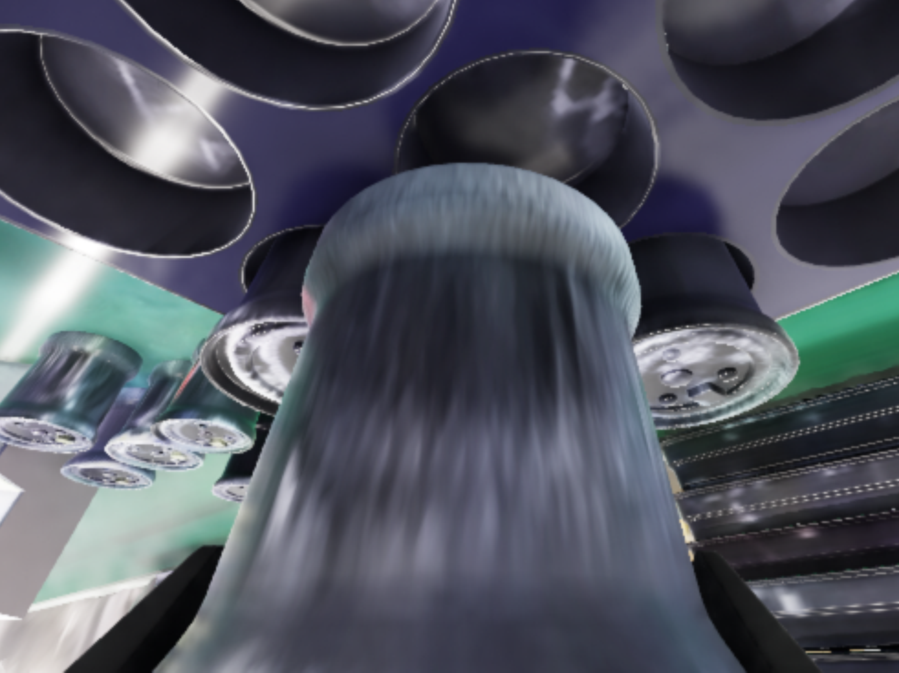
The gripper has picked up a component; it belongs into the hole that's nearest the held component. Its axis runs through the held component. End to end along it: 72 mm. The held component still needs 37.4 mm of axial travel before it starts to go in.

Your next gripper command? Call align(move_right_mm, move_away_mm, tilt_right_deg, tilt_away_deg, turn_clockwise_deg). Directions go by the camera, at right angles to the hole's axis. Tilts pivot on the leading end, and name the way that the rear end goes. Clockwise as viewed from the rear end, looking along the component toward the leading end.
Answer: align(13.0, -2.0, 0, 0, 0)

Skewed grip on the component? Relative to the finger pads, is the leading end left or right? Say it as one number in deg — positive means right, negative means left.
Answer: -1
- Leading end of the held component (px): [476, 284]
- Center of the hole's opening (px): [525, 178]
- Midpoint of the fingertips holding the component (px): [465, 568]
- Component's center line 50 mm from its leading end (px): [464, 542]
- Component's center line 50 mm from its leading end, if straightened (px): [464, 542]
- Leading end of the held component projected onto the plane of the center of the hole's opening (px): [481, 184]
